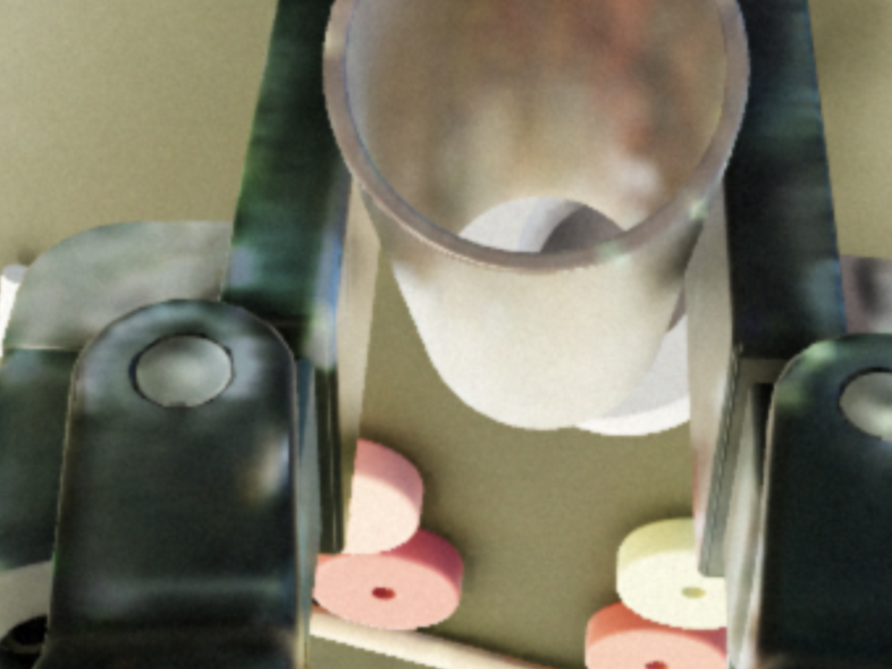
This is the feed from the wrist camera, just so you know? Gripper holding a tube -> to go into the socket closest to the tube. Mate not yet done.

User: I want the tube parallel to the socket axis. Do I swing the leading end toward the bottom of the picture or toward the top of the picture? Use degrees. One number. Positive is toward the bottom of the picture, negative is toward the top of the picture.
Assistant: -3
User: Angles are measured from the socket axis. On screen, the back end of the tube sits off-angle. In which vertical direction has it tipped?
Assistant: Up
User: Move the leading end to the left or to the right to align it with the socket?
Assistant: Left
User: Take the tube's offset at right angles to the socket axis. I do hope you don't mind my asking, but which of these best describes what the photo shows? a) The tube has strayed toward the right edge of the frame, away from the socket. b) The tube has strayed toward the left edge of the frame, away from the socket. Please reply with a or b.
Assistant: a
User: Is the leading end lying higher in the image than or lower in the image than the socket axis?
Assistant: Lower
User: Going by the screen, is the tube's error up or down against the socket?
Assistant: The error is down on the screen.
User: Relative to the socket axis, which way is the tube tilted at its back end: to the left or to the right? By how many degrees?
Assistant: Right, 5°
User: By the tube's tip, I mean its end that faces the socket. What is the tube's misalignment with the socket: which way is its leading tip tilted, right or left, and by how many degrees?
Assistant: Left, 5 degrees
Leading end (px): [543, 305]
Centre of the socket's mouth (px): [608, 262]
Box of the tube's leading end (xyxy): [418, 183, 667, 429]
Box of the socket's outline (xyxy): [515, 170, 701, 354]
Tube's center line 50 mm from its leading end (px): [540, 202]
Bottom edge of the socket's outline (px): [608, 354]
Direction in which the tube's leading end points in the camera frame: [-0.01, 0.14, 0.99]
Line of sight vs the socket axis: 8°
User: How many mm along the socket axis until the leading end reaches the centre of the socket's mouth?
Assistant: Can't tell exactly from nearly end-on: probably 76 to 109 mm. A look from the side would settle it.
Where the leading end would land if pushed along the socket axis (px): [612, 383]
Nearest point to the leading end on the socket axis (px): [537, 126]
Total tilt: 6°
